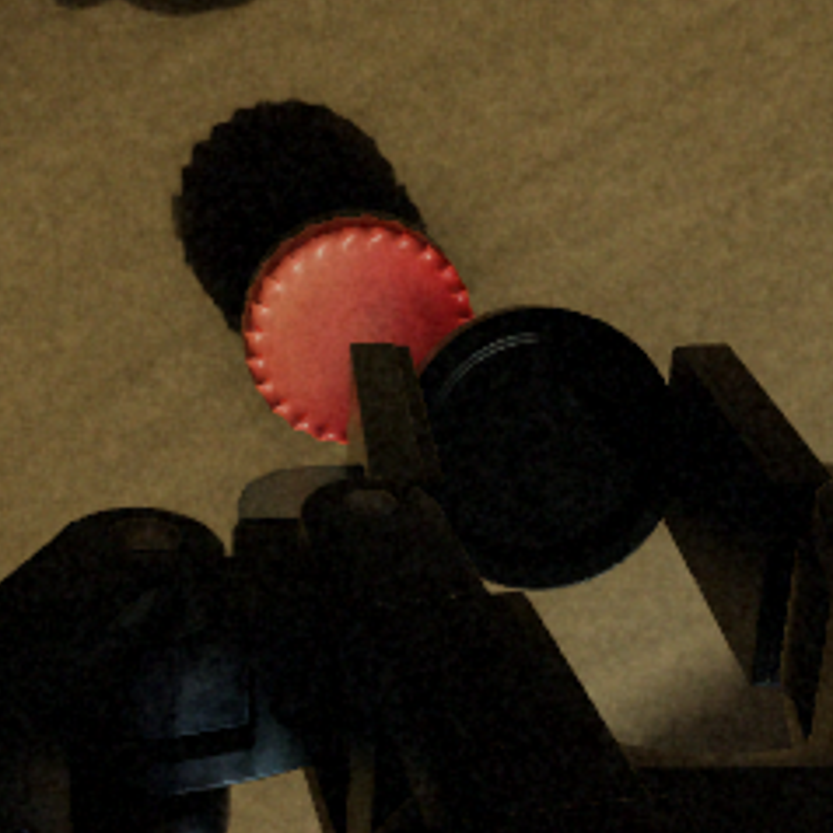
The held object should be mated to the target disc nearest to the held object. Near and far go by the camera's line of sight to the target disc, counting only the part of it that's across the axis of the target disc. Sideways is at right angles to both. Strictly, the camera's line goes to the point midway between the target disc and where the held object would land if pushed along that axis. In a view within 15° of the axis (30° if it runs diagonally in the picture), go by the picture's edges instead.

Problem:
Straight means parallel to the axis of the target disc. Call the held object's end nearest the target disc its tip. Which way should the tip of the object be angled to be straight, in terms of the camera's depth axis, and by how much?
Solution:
Toward the camera, 13.0°

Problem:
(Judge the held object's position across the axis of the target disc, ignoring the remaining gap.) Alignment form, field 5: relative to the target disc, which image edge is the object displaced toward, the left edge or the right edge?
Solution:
Right edge

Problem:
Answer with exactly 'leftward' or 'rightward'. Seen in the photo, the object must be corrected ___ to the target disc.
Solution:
leftward

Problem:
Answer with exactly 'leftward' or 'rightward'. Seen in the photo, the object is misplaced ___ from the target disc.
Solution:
rightward

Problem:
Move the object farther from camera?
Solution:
No

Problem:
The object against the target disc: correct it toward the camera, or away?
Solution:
toward the camera

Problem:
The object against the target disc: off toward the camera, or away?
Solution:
away
